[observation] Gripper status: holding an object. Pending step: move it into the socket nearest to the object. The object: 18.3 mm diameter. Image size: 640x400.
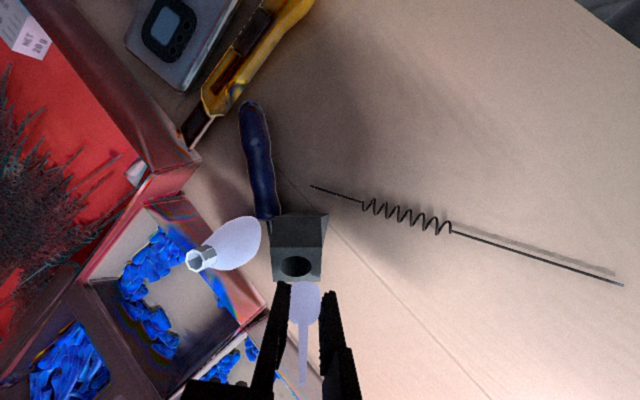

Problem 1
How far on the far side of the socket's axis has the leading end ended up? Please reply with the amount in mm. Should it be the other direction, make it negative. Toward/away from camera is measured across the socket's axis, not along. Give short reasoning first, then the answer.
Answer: Leading end at (303, 291), socket at (295, 266)
Gap along the axis ≈ 18.7 mm
Pushed straight in, it lands at (304, 264)
Its miss has a component of 2.3 px towards the camera
Scale that way ≈ 1.12 px/mm
Offset = 2.3 / 1.12 = 2.1 mm
So: -2.1
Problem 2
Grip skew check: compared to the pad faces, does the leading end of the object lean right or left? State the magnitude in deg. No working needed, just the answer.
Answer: Left, 3°
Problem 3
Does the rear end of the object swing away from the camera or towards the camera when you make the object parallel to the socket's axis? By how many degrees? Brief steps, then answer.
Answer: If it were straight, the object would be seen about 55° from end-on
It's seen about 53° from end-on
Its rear end leans 55 - 53 = 2° towards the camera, so its leading end points away from the camera
So: Away, 2°
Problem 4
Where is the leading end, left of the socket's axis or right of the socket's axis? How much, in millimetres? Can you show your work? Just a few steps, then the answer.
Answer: Leading end at (303, 291), socket at (295, 266)
Gap along the axis ≈ 18.7 mm
Pushed straight in, it lands at (304, 264)
Its miss has a component of 8.4 px right
Scale that way ≈ 1.69 px/mm
Offset = 8.4 / 1.69 = 5.0 mm
So: Right, 5.0 mm
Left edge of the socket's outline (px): (279, 266)
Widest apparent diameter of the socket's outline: 32 px
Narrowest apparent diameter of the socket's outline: 21 px
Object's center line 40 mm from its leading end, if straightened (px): (302, 372)
